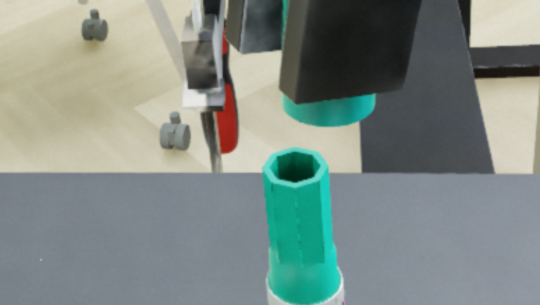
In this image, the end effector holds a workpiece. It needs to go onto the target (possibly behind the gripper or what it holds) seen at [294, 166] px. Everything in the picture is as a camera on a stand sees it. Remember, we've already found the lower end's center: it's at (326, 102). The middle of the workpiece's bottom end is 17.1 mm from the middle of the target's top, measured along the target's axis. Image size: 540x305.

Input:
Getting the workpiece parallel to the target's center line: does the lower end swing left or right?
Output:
right
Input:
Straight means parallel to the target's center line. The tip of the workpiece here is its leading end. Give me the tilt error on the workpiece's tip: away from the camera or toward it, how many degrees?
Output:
Toward the camera, 3°
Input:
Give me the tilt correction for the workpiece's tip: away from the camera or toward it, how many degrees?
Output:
Away from the camera, 3°
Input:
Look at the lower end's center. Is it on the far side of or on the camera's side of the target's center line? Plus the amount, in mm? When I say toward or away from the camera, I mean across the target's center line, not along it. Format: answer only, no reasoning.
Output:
3 mm to the camera's side
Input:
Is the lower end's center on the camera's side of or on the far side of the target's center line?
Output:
camera's side
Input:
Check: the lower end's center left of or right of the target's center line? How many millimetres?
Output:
7 mm right
